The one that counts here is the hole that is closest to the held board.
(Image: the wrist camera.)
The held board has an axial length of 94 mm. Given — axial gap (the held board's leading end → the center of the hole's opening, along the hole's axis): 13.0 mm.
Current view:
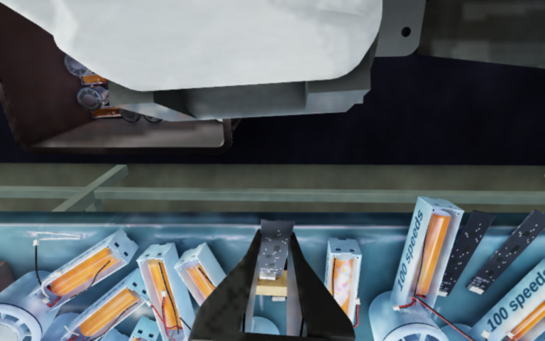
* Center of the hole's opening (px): x=268, y=278
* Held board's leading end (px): x=270, y=277
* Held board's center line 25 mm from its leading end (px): x=271, y=266
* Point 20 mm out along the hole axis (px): x=267, y=270
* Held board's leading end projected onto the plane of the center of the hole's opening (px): x=270, y=282
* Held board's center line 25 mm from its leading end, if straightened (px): x=269, y=265

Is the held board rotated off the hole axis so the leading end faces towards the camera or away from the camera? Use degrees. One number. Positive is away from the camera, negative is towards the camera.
+1

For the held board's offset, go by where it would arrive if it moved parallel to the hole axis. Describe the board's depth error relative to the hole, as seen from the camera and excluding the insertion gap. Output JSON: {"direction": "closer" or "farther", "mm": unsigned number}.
{"direction": "closer", "mm": 3}
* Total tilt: 5°
